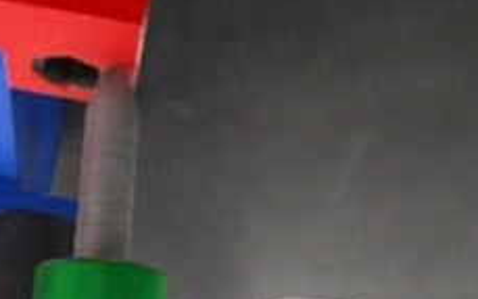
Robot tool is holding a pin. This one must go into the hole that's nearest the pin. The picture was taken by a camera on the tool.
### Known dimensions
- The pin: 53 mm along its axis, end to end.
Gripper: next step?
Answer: Swing the pin's tail end 6 deg left, pivoting on its leading end. Move the pin 5.4 mm left and 5.2 mm to the far side. Then guide it straight in.
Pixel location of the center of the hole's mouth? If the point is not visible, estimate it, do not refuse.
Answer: (68, 74)
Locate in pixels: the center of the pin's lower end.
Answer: (115, 70)
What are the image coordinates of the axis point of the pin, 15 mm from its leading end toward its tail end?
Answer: (106, 193)
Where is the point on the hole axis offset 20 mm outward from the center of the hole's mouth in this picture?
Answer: (36, 230)
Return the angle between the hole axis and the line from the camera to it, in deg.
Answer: 67 deg
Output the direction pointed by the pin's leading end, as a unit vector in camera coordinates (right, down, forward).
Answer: [0.08, -0.94, 0.32]
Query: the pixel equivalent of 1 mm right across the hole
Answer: 8.2
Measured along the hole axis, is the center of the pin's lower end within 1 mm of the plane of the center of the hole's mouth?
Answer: Yes
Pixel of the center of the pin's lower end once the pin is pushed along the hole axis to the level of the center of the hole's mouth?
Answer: (116, 65)
